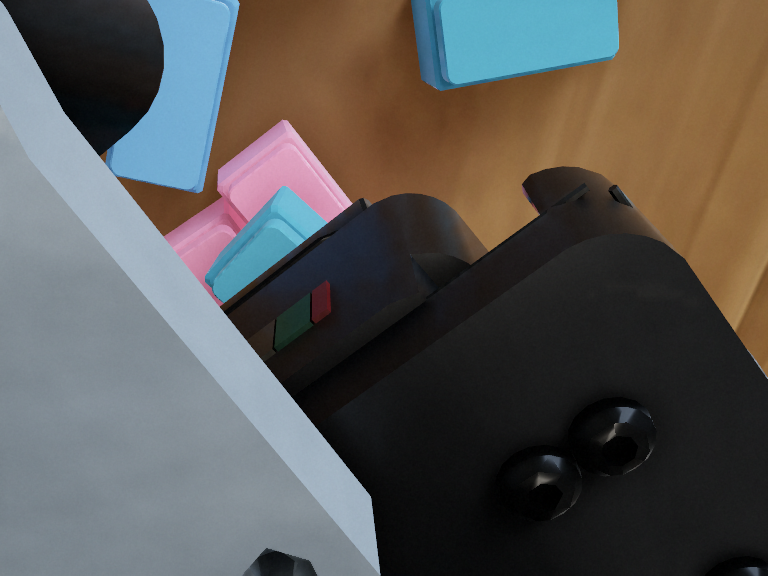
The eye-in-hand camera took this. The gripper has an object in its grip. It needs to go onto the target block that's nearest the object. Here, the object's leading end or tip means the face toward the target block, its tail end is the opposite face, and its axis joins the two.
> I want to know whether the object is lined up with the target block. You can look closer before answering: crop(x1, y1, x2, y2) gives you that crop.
crop(60, 20, 470, 430)
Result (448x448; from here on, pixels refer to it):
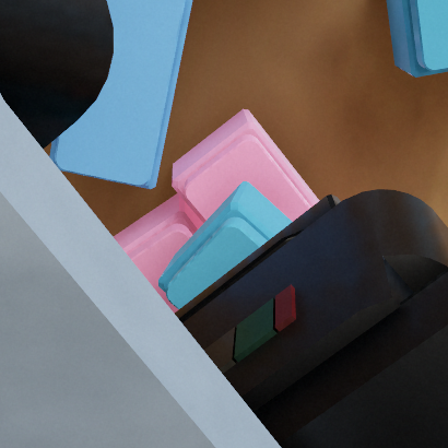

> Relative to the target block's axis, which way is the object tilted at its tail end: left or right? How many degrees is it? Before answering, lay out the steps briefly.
Leading end at (290, 291)
10 mm back along its center line: (286, 310)
If it were straight, that would be at (297, 310)
The difference has a component of 9.7 px left
At about 5.77 px/mm, that's 9.7 / 5.77 = 1.7 mm
Its tail end leans asin(1.7 / 10) = 10° that way, so its leading end points right
Final answer: Left, 10 degrees

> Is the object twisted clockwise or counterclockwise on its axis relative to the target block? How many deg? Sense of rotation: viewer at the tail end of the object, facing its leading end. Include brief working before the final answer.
Across its leading end, its midline runs from (208, 218) to (369, 360)
Matched to the target block, that would run from (222, 205) to (355, 371)
So it's rolled about 10° counterclockwise
Final answer: Counterclockwise, 10 degrees

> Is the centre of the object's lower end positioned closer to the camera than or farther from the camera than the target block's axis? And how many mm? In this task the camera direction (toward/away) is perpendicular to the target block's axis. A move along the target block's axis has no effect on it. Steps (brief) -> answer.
Leading end at (290, 291), target block at (276, 237)
Gap along the axis ≈ 13.3 mm
Pushed straight on, it lands at (283, 268)
Its miss has a component of 31.8 px farther from the camera
Scale that way ≈ 4.86 px/mm
Offset = 31.8 / 4.86 = 6.5 mm
Final answer: Farther, 6.5 mm

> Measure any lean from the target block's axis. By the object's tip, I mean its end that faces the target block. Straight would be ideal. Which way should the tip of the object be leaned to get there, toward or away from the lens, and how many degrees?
Toward the lens, 4°

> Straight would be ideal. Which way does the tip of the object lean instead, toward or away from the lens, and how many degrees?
Away from the lens, 4°
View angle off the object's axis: 20 degrees
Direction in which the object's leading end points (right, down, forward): [0.01, -0.33, 0.94]
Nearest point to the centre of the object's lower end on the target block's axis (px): (283, 258)
